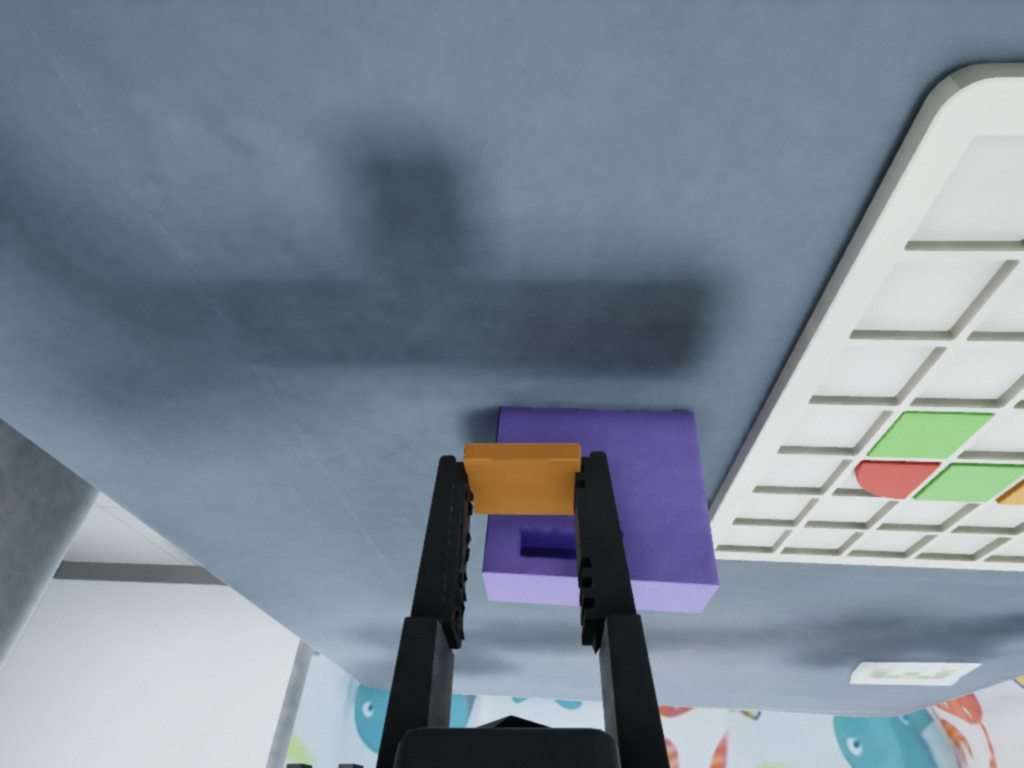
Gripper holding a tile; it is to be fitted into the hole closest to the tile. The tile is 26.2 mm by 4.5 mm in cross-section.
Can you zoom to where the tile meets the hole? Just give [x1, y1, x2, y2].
[350, 340, 700, 690]
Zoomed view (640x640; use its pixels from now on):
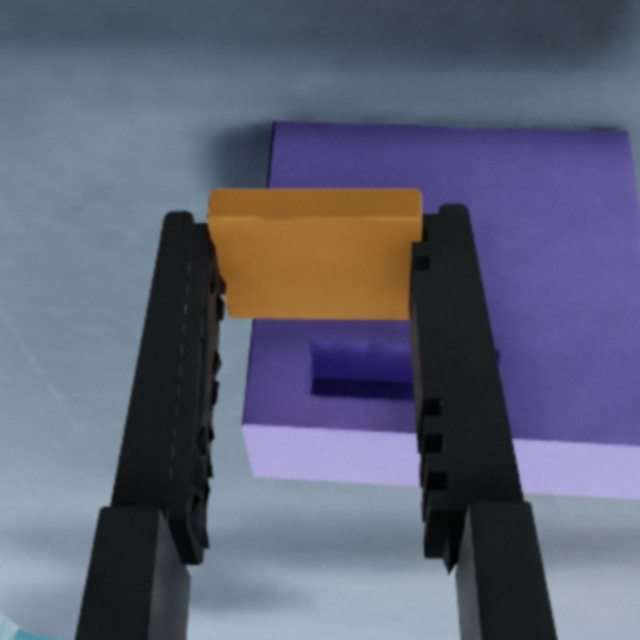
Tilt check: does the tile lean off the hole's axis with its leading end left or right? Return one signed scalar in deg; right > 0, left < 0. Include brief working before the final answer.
Leading end at (322, 305)
20 mm back along its center line: (316, 230)
If it were straight, that would be at (318, 235)
The difference has a component of 2.0 px left
At about 7.91 px/mm, that's 2.0 / 7.91 = 0.3 mm
Its tail end leans asin(0.3 / 20) = 1° that way, so its leading end points right
Final answer: 1
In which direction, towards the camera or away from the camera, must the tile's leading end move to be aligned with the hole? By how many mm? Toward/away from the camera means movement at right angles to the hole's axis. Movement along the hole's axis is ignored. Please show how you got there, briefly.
Leading end at (322, 305), hole at (403, 371)
Gap along the axis ≈ 26.2 mm
Pushed straight in, it lands at (326, 378)
Its miss has a component of 8.7 px towards the camera
Scale that way ≈ 5.98 px/mm
Offset = 8.7 / 5.98 = 1.5 mm
Final answer: away, 1.5 mm
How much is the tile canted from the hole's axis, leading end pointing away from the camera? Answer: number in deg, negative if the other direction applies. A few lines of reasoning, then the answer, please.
If it were straight, the tile would be seen about 26° from end-on
It's seen about 28° from end-on
Its tail end leans 28 - 26 = 2° away from the camera, so its leading end points towards the camera
Final answer: -2
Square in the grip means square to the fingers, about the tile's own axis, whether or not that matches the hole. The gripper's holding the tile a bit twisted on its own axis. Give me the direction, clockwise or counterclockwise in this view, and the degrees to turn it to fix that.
Counterclockwise, 2°
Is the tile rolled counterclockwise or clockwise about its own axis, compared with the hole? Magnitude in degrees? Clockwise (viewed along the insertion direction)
counterclockwise, 2°
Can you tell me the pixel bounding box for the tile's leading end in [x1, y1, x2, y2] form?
[228, 290, 416, 320]
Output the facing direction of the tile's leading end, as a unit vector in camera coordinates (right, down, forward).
[0.06, 0.64, 0.77]
